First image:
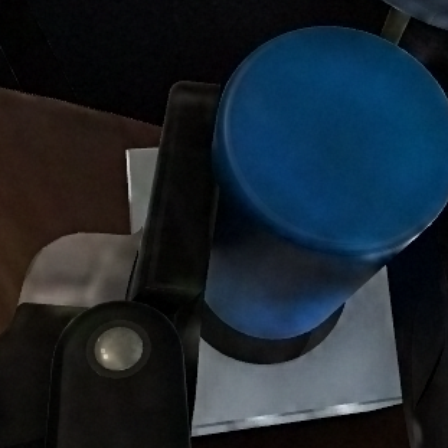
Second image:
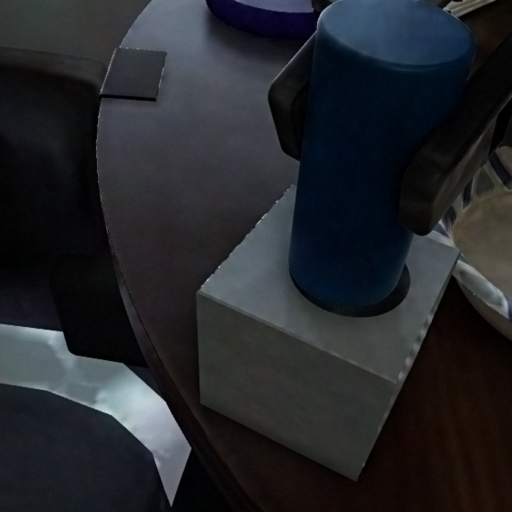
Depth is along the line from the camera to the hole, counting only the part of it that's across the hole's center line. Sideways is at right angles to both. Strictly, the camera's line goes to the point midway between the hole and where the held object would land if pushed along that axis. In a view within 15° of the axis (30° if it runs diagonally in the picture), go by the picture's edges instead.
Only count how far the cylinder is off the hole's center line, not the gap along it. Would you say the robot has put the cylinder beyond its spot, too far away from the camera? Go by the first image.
Yes
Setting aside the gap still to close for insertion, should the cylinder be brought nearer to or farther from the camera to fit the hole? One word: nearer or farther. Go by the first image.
nearer
